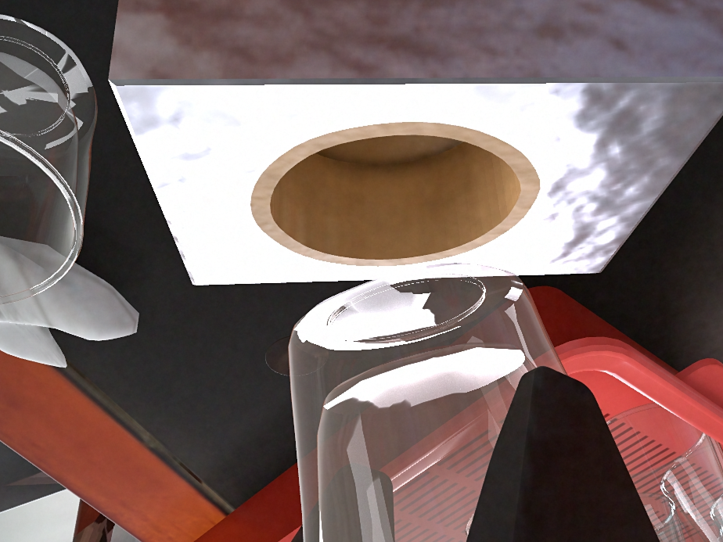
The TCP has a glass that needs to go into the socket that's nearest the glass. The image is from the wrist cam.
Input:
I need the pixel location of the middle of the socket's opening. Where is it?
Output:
(395, 206)
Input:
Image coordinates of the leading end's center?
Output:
(409, 306)
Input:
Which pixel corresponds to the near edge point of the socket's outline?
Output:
(389, 134)
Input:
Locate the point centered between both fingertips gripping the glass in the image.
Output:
(446, 426)
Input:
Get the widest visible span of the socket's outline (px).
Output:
251 px
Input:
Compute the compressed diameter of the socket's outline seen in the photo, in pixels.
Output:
123 px
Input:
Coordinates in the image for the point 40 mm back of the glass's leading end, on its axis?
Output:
(461, 527)
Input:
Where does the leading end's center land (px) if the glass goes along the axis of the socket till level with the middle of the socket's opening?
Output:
(398, 173)
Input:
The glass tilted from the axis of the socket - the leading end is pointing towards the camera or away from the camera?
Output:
Towards
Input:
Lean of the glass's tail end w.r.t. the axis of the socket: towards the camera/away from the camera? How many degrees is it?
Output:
Away, 1.8°
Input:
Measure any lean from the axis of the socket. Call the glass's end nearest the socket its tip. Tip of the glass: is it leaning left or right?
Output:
Left.
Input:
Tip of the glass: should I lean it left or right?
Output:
Right.
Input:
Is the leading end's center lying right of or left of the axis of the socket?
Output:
Right
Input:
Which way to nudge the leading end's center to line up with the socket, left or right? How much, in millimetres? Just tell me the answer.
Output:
Left, 1.3 mm
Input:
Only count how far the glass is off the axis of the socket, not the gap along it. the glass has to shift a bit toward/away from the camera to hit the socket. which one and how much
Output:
away, 13.5 mm
